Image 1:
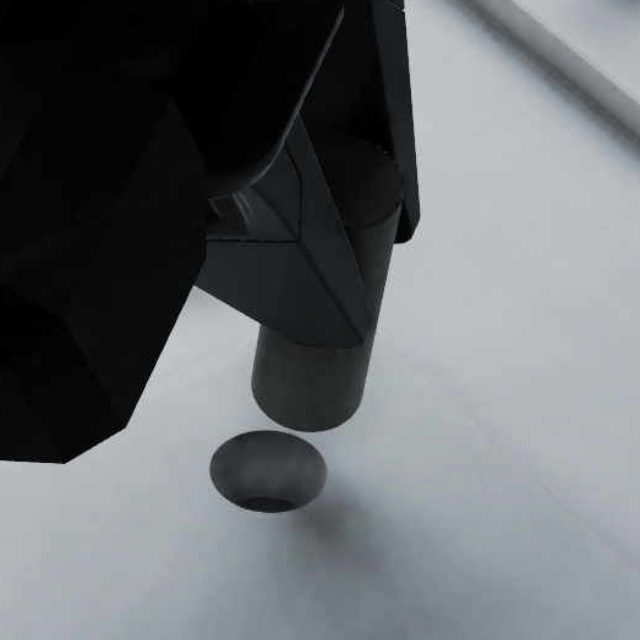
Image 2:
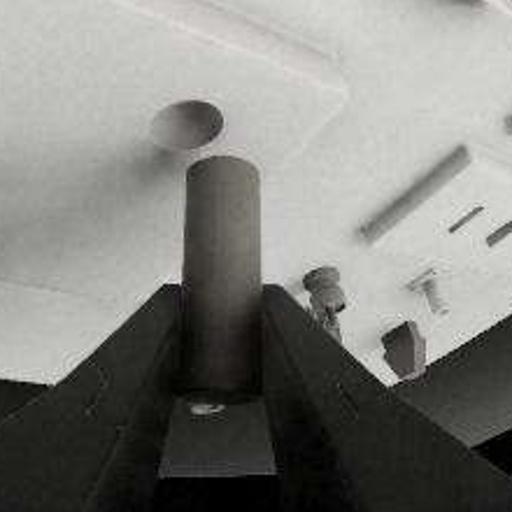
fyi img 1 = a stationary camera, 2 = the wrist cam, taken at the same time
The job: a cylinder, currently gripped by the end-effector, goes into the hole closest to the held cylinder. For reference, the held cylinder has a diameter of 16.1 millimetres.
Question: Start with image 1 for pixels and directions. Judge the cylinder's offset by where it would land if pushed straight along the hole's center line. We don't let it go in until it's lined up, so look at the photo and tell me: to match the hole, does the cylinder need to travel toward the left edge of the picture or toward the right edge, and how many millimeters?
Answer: Toward the left edge, 5 mm

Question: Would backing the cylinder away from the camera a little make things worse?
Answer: Yes

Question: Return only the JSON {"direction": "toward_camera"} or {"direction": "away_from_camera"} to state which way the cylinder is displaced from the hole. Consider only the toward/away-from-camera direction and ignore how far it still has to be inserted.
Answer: {"direction": "away_from_camera"}

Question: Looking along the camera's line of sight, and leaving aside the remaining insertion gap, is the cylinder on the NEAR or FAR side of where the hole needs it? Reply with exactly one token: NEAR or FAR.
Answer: FAR

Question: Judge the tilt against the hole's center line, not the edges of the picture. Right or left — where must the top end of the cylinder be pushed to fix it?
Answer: It must be pushed to the left.

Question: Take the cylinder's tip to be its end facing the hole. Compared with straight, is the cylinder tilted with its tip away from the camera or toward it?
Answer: It's tilted with its tip away from the camera.

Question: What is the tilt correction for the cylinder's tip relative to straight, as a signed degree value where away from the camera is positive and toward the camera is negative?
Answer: -12.1°
